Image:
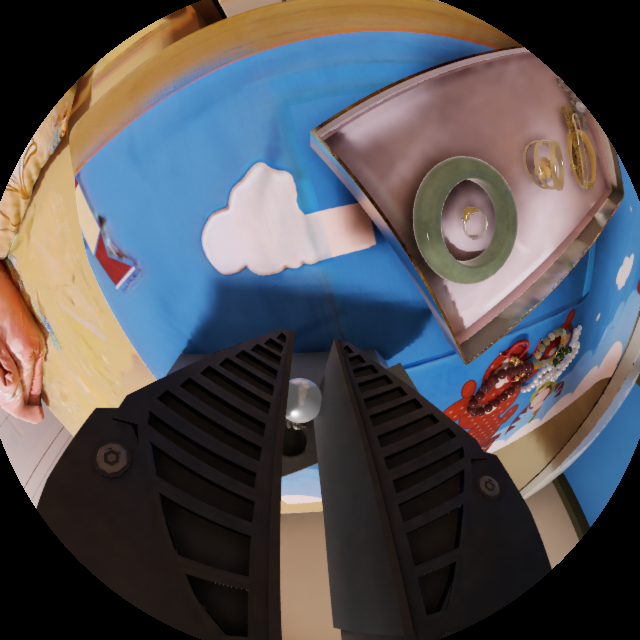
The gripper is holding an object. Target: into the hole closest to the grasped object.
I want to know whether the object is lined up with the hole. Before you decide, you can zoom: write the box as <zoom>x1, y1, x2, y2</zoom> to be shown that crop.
<zoom>230, 360, 340, 470</zoom>
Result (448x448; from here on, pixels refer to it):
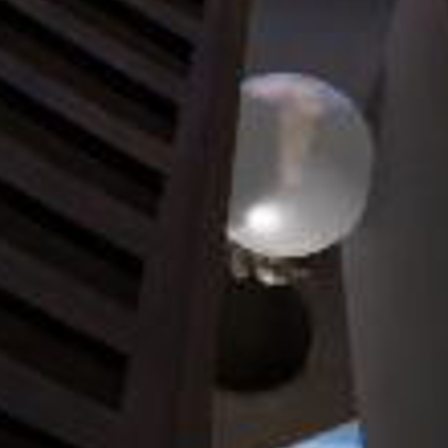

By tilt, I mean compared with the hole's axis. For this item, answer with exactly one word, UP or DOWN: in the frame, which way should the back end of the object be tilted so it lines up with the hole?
DOWN

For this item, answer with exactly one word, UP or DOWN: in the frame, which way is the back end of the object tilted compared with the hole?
UP

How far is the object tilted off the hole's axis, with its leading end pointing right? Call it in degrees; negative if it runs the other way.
-3

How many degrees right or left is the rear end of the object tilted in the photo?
3° right.

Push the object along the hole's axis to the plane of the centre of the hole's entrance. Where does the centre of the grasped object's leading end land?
(248, 317)

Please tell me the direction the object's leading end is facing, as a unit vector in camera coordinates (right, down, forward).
[-0.19, 0.84, 0.50]

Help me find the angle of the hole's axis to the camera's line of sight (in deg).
10 degrees

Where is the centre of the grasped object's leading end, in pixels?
(260, 272)

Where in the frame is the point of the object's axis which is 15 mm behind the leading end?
(284, 165)

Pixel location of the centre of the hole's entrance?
(244, 314)

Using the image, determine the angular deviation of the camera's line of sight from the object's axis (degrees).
33 degrees

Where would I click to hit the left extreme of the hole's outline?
(161, 307)

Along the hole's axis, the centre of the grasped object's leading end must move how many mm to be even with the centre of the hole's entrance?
Hard to tell when looking along the axis: about 20 to 32 mm. A side view would settle it.

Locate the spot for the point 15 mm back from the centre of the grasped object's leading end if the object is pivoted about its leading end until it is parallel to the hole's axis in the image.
(273, 227)

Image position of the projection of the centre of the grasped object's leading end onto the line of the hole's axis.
(255, 268)
